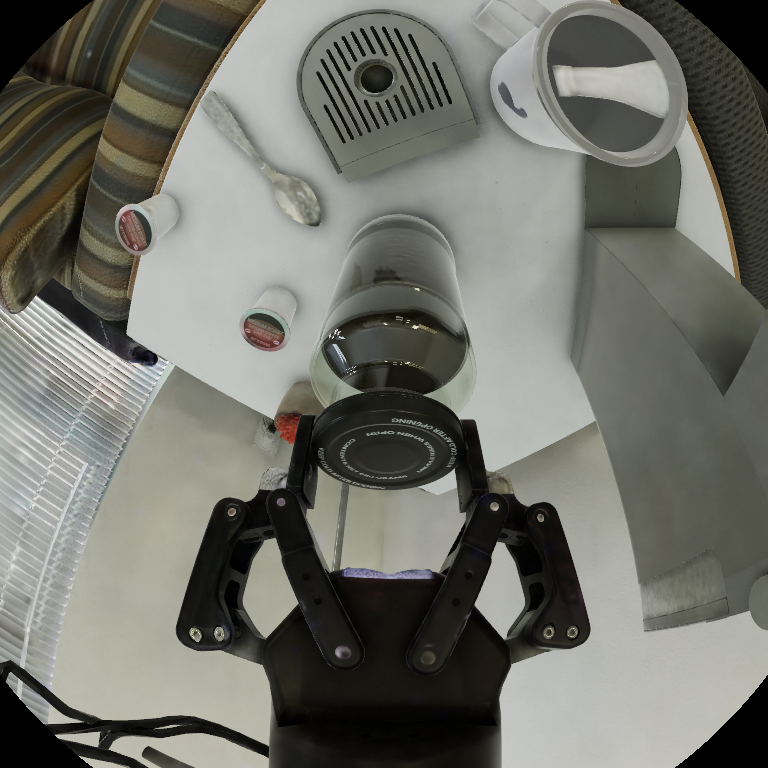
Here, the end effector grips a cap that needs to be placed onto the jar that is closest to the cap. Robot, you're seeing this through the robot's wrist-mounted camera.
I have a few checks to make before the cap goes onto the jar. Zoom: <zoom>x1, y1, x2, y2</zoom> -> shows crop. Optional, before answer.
<zoom>290, 310, 520, 540</zoom>
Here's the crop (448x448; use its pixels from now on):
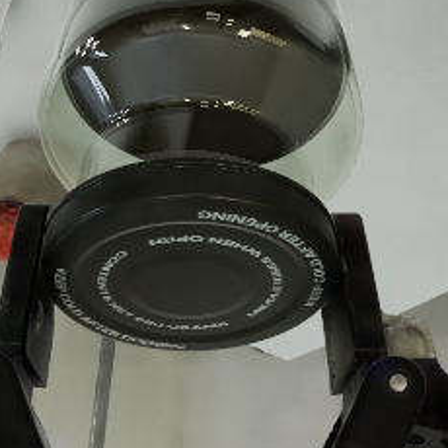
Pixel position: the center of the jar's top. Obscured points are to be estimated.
(192, 233)
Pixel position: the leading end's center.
(189, 253)
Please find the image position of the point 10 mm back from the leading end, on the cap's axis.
(189, 291)
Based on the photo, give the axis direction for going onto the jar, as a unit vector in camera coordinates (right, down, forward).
[0.06, -0.73, 0.68]
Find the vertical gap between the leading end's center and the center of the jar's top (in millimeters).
9.1 mm
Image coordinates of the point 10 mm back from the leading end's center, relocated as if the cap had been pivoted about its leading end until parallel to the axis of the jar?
(187, 291)
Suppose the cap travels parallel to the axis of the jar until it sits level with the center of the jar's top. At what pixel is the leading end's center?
(192, 221)
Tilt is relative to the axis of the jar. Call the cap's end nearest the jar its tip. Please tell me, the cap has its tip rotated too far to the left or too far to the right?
Too far to the left.
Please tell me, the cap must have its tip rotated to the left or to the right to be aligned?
To the right.
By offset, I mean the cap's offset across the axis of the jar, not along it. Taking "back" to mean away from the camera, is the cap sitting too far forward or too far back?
too far forward
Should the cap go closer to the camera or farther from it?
Farther
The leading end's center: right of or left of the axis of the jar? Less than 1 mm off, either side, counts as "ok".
ok
